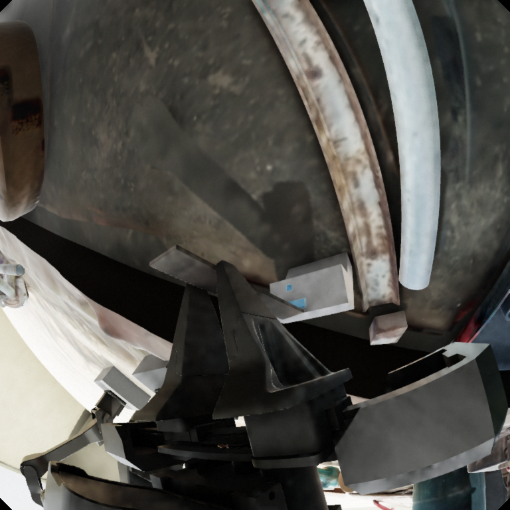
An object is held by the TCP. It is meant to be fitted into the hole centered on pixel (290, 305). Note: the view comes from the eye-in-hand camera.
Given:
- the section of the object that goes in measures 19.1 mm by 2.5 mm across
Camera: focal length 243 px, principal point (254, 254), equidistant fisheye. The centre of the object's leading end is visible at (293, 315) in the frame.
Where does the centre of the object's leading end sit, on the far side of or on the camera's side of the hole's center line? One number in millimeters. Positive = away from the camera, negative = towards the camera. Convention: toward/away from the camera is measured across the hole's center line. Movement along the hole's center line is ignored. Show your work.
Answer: Leading end at (293, 315), hole at (290, 305)
Gap along the axis ≈ 2.8 mm
Pushed straight in, it lands at (294, 315)
Its miss has a component of 8.2 px towards the camera
Scale that way ≈ 1.1 px/mm
Offset = 8.2 / 1.1 = 7.5 mm
=> -7.5
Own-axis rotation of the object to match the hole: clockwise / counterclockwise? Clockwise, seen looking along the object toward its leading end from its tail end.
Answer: clockwise
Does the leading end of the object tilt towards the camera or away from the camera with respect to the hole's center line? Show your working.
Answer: Leading end at (293, 315)
50 mm back along its center line: (254, 298)
If it were straight, that would be at (259, 299)
The difference has a component of 5.2 px away from the camera
At about 1.3 px/mm, that's 5.2 / 1.3 = 4.0 mm
Its tail end leans asin(4.0 / 50) = 5° that way, so its leading end points towards the camera
=> towards
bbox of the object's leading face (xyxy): [283, 310, 304, 319]
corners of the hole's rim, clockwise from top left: (277, 304), (303, 298), (304, 307), (278, 312)
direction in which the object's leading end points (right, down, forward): [0.60, 0.40, 0.69]
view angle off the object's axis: 32°
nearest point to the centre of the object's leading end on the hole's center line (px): (289, 305)
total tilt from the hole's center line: 5°
